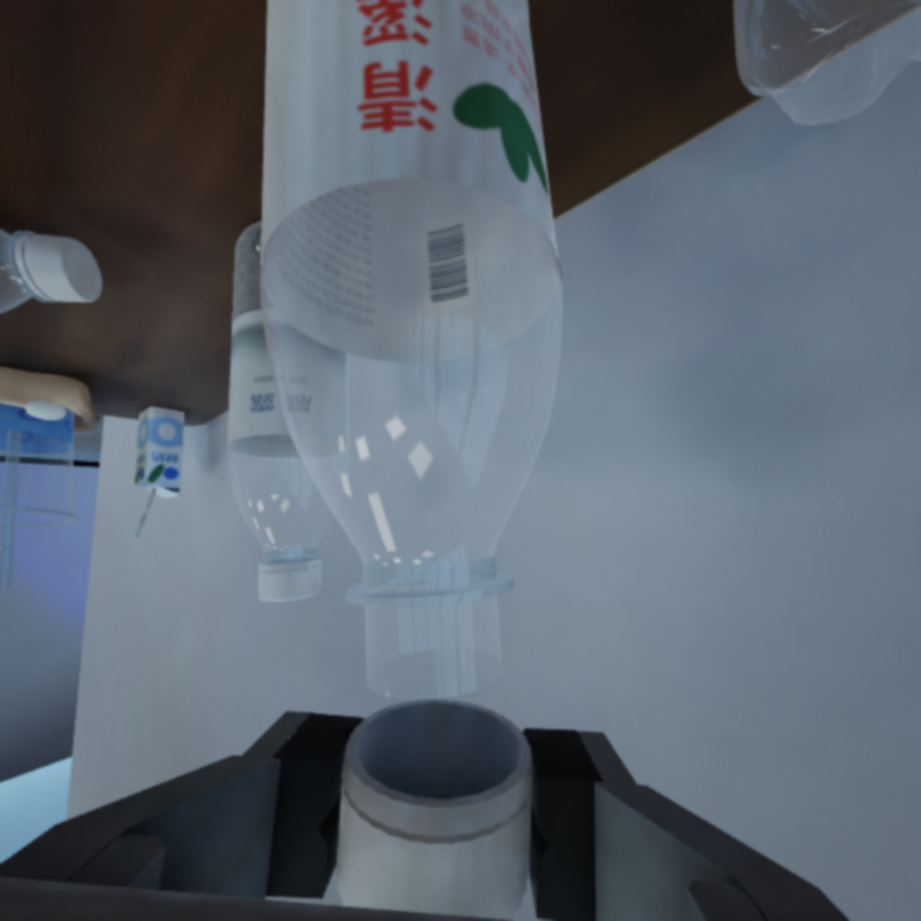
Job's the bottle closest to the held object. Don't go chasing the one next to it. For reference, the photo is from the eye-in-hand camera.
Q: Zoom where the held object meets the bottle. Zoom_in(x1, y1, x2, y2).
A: zoom_in(200, 491, 630, 921)
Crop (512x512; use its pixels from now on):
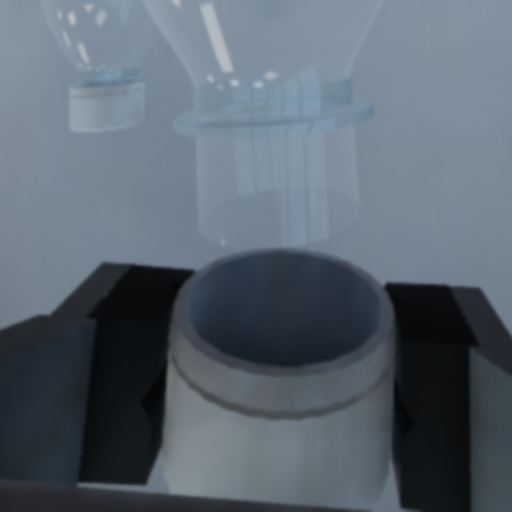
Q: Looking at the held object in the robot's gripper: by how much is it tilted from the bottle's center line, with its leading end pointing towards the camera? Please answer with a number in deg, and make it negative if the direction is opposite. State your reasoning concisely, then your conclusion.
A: Leading end at [285, 297]
10 mm back along its center line: [280, 376]
If it were straight, that would be at [289, 377]
The difference has a component of 1.1 px farther from the camera
At about 5.15 px/mm, that's 1.1 / 5.15 = 0.2 mm
Its tail end leans asin(0.2 / 10) = 1° that way, so its leading end points closer to the camera
So: +1
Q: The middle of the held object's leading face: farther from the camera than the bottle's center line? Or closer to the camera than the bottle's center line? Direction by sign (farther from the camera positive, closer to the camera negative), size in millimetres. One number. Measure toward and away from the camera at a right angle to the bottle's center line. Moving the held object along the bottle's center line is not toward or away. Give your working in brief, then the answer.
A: Leading end at [285, 297], bottle at [275, 120]
Gap along the axis ≈ 23.0 mm
Pushed straight on, it lands at [276, 129]
Its miss has a component of 8.5 px closer to the camera
Scale that way ≈ 1.08 px/mm
Offset = 8.5 / 1.08 = 7.9 mm
So: -7.9
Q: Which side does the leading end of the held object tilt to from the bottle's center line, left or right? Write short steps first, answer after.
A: Leading end at [285, 297]
10 mm back along its center line: [280, 376]
If it were straight, that would be at [289, 377]
The difference has a component of 8.3 px left
At about 7.24 px/mm, that's 8.3 / 7.24 = 1.1 mm
Its tail end leans asin(1.1 / 10) = 6° that way, so its leading end points right
So: right
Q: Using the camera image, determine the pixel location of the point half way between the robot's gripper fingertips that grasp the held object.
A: [287, 319]
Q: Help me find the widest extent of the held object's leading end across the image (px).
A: 223
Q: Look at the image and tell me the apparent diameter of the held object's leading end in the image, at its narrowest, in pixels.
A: 131
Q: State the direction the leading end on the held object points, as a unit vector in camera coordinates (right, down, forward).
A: [0.05, -0.99, 0.16]
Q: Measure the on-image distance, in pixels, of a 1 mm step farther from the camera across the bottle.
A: 1.0
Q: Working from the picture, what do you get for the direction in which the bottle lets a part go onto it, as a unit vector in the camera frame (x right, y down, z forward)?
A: [-0.07, -0.98, 0.17]
